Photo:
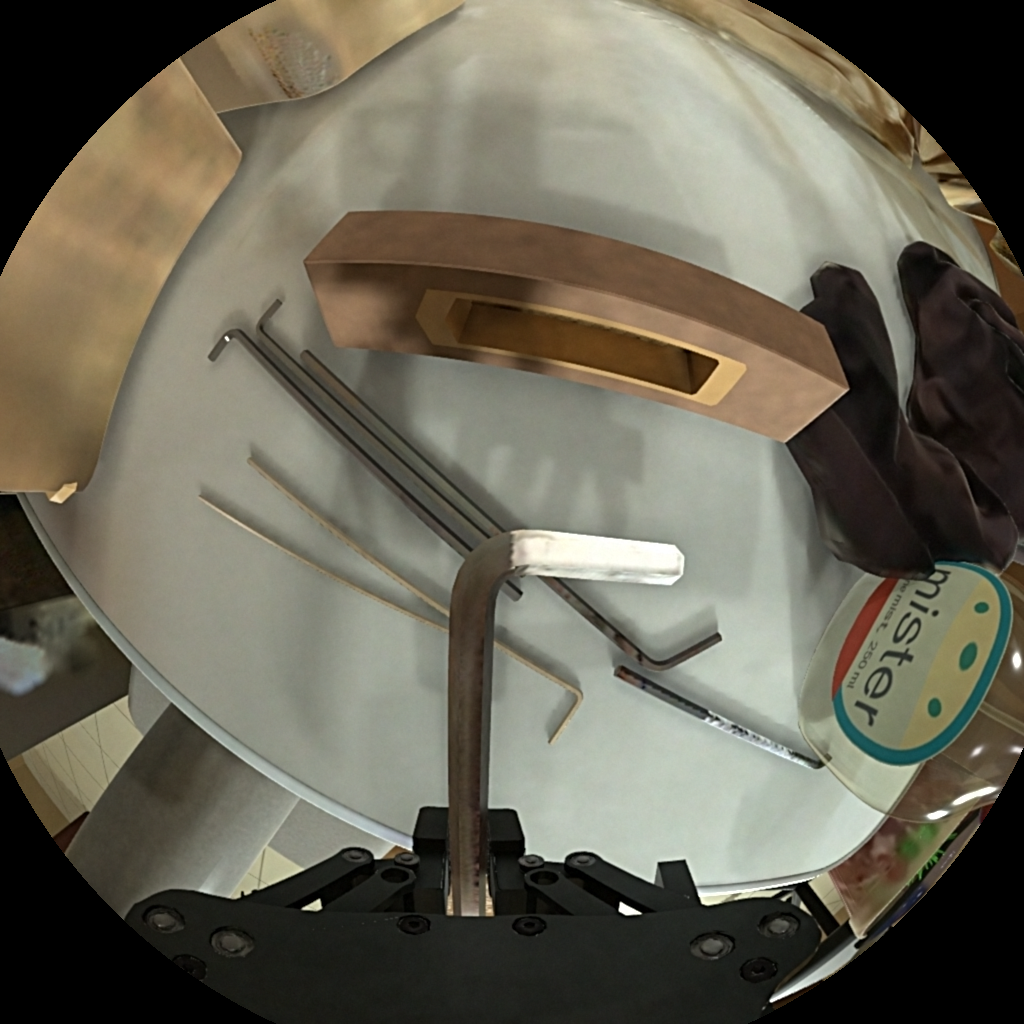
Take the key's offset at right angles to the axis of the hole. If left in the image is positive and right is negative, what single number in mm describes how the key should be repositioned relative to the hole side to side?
+2.5 mm
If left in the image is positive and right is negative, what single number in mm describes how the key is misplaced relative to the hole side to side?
-2.5 mm
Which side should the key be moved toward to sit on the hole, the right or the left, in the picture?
left
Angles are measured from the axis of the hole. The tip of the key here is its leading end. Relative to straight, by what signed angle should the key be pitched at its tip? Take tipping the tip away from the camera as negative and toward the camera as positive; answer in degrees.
-15°
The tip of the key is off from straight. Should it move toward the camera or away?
away
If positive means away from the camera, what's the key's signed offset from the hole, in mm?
+23.5 mm
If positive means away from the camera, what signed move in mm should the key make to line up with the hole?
-23.5 mm
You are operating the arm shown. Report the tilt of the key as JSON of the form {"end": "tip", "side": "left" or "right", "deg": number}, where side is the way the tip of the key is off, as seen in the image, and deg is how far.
{"end": "tip", "side": "left", "deg": 5}
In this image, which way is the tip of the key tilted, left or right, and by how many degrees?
Left, 5 degrees
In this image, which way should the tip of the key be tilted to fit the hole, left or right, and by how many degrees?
Right, 5 degrees
